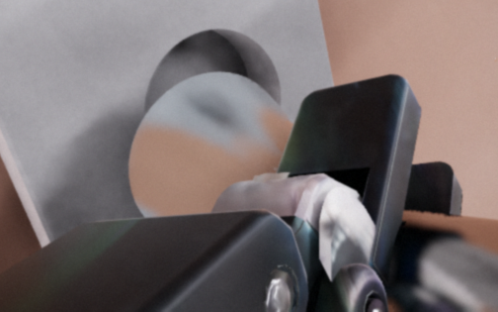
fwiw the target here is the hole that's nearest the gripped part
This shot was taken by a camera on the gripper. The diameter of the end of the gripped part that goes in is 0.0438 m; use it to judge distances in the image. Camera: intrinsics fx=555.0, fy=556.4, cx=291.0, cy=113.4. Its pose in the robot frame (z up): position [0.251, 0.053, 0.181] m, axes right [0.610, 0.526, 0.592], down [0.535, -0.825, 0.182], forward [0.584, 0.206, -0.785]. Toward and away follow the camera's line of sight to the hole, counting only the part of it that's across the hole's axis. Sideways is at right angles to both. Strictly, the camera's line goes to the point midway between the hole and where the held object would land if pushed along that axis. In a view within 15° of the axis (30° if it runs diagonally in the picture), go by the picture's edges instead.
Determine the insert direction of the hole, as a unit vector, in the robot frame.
[0.00, 0.00, -1.00]

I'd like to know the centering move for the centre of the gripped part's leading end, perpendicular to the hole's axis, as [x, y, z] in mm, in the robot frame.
[5.9, 14.8, 0.0]

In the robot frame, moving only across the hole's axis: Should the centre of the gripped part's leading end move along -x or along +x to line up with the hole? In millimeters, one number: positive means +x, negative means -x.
5.9

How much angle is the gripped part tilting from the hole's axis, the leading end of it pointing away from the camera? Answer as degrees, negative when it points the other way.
0

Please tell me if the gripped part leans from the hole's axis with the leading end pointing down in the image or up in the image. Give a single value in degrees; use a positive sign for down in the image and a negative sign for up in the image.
-2

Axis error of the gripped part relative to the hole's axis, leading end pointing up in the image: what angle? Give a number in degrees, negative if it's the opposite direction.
2

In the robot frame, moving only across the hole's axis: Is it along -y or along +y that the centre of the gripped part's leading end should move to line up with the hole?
+y

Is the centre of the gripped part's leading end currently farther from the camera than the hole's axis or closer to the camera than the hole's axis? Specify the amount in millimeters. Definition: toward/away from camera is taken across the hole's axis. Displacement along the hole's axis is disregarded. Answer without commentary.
8.8 mm closer

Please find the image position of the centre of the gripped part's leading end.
[213, 157]

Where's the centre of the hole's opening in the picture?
[218, 106]

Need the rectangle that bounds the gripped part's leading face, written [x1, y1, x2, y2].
[128, 71, 284, 239]

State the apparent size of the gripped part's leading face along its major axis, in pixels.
176

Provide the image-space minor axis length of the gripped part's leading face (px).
147

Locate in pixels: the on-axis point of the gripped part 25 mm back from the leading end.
[266, 189]

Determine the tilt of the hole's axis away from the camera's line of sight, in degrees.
31

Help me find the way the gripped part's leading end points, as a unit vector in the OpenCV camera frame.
[-0.57, -0.21, 0.79]

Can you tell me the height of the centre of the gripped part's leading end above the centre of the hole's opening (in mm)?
22.5

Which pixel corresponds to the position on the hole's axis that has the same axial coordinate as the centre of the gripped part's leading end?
[259, 121]

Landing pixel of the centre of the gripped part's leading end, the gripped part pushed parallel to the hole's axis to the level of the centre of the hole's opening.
[175, 138]
